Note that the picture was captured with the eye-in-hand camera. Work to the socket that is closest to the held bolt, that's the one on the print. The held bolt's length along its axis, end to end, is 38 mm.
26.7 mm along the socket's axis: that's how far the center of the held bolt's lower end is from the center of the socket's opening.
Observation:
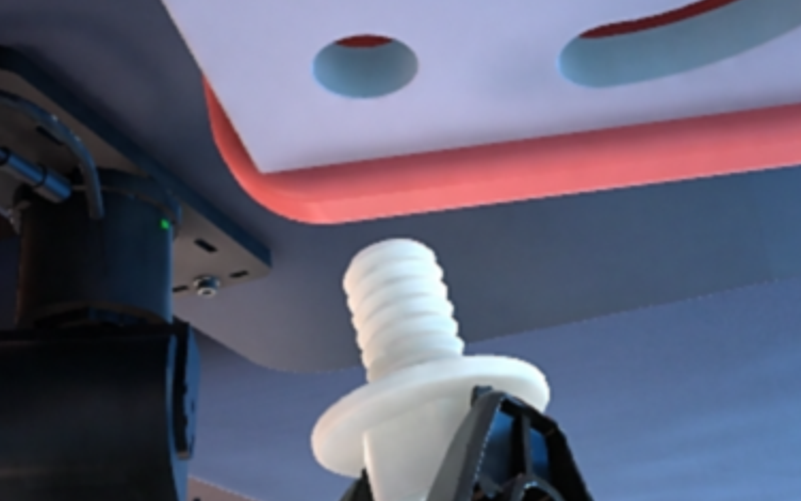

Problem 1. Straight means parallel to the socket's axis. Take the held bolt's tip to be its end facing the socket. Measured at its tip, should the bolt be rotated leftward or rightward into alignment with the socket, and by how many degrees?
Rightward, 9°
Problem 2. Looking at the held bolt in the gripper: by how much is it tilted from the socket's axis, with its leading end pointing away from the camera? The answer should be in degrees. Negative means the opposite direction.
5
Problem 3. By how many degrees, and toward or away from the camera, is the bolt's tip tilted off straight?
5 degrees, away from the camera.
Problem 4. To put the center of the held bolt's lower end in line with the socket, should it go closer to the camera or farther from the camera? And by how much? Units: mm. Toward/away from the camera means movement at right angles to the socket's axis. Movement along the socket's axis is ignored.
9 mm closer
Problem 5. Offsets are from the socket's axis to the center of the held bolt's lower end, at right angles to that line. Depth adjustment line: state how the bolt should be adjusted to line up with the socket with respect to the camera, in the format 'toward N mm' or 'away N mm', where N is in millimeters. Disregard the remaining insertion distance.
toward 9 mm
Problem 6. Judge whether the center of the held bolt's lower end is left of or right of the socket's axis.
right
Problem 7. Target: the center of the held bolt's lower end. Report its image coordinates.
(388, 258)
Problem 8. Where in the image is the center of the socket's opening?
(365, 68)
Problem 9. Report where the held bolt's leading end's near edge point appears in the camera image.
(385, 235)
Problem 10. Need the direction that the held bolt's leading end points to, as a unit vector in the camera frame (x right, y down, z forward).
[-0.25, -0.88, 0.41]
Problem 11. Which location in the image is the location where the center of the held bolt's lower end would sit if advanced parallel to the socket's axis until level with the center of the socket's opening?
(376, 102)
